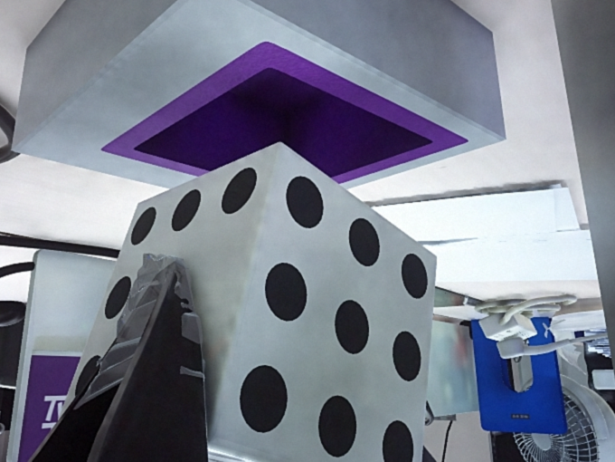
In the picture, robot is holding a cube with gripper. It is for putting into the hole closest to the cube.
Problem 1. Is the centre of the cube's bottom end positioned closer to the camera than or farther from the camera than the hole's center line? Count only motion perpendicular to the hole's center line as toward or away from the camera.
Closer

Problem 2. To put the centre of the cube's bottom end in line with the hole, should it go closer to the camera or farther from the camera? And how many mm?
5 mm farther

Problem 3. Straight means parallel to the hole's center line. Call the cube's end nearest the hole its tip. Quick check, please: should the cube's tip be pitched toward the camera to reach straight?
Yes

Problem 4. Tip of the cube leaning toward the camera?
No

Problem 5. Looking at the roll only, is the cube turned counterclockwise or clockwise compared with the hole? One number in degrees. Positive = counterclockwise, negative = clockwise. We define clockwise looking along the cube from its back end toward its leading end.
-1

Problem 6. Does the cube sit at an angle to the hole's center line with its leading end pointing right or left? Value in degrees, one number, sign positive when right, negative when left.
12

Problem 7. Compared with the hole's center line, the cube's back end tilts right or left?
Left
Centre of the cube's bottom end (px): (283, 227)
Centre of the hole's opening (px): (280, 145)
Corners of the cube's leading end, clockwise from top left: (137, 201), (280, 137), (439, 255), (284, 281)
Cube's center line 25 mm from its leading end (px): (262, 319)
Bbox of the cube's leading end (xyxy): [137, 137, 439, 281]
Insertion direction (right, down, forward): [0.00, -0.96, 0.29]
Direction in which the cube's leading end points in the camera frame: [0.21, -0.86, 0.46]
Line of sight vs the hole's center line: 67°
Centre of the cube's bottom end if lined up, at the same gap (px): (280, 232)
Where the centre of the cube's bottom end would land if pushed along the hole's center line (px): (282, 138)
